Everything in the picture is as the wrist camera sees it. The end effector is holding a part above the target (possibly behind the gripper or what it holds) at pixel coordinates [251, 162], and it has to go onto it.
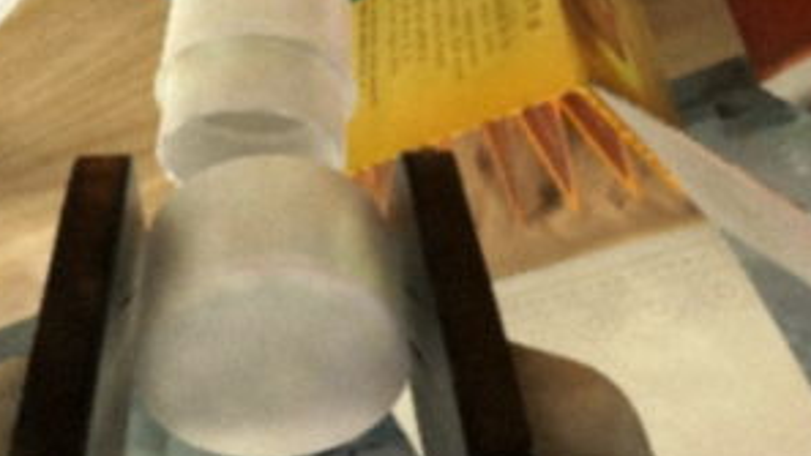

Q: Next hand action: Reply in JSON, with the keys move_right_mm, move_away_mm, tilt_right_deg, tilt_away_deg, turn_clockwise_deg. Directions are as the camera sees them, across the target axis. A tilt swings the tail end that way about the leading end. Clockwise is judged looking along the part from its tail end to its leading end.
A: {"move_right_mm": -2.9, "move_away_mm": 6.9, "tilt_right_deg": -3, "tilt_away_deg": 21, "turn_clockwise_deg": 0}
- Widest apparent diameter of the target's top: 191 px
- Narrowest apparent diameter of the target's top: 99 px
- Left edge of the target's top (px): [155, 158]
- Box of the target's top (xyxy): [156, 108, 347, 207]
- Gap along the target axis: 17.5 mm
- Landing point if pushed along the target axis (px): [271, 139]
